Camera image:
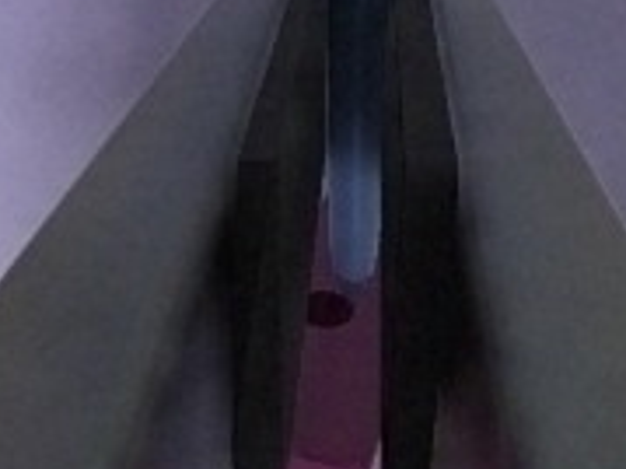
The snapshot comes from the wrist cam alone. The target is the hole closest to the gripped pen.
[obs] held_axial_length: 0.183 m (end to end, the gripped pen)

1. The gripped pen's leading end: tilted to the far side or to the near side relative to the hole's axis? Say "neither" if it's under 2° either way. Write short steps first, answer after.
If it were straight, the gripped pen would be seen about 51° from end-on
It's seen about 40° from end-on
Its tail end leans 51 - 40 = 11° to the near side, so its leading end points to the far side
Answer: far side

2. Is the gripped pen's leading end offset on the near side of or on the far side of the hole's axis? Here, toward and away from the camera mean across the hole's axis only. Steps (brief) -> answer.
Leading end at (352, 308), hole at (324, 308)
Gap along the axis ≈ 2.6 mm
Pushed straight in, it lands at (351, 321)
Its miss has a component of 10.9 px to the near side
Scale that way ≈ 4.36 px/mm
Offset = 10.9 / 4.36 = 2.5 mm
Answer: near side

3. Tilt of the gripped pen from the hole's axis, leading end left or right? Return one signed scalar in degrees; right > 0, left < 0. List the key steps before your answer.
Leading end at (352, 308)
30 mm back along its center line: (352, 149)
If it were straight, that would be at (368, 124)
The difference has a component of 14.5 px left
At about 7.88 px/mm, that's 14.5 / 7.88 = 1.8 mm
Its tail end leans asin(1.8 / 30) = 3° that way, so its leading end points right
Answer: 3

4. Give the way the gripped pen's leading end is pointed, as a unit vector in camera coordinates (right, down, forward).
[0.00, 0.79, 0.61]

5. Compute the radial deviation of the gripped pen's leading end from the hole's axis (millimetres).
4.8 mm
